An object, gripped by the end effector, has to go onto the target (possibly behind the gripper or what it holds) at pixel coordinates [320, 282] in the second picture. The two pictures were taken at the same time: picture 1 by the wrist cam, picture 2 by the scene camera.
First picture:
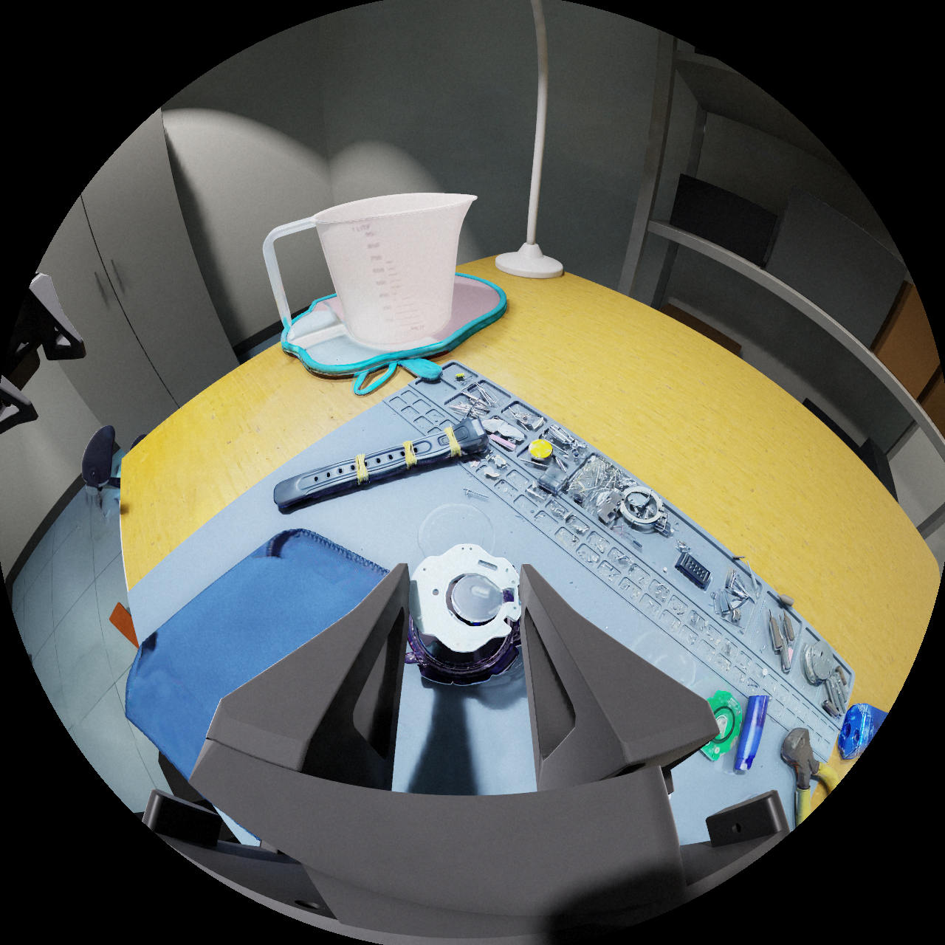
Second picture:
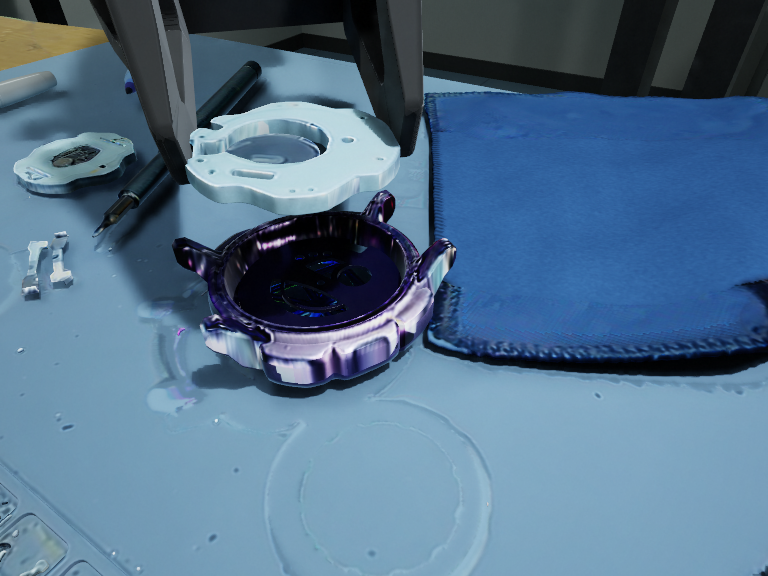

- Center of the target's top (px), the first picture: [460, 620]
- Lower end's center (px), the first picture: [465, 597]
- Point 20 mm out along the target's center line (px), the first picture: [459, 611]
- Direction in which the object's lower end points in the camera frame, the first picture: [0.02, 0.62, 0.78]
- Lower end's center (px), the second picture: [295, 158]
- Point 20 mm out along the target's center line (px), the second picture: [312, 208]
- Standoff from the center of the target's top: 0.0326 m
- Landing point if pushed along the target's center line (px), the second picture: [312, 289]
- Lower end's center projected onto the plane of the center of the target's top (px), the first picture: [465, 616]
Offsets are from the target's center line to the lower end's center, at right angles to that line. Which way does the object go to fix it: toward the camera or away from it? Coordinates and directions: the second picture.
Away from the camera, 2.2 mm.
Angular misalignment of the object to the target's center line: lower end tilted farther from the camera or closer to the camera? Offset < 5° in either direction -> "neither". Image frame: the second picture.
neither
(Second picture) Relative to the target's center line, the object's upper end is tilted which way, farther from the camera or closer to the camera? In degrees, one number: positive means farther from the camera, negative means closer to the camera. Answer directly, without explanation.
-2
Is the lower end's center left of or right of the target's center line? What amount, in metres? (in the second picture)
Left, 0.0022 m
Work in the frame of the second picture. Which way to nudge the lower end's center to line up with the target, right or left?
Right
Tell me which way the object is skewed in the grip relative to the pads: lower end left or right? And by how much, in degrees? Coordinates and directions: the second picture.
Left, 2°
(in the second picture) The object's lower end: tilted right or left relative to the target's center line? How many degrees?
Left, 2°
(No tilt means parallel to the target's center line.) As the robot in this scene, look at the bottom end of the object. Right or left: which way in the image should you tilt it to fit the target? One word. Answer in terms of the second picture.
right
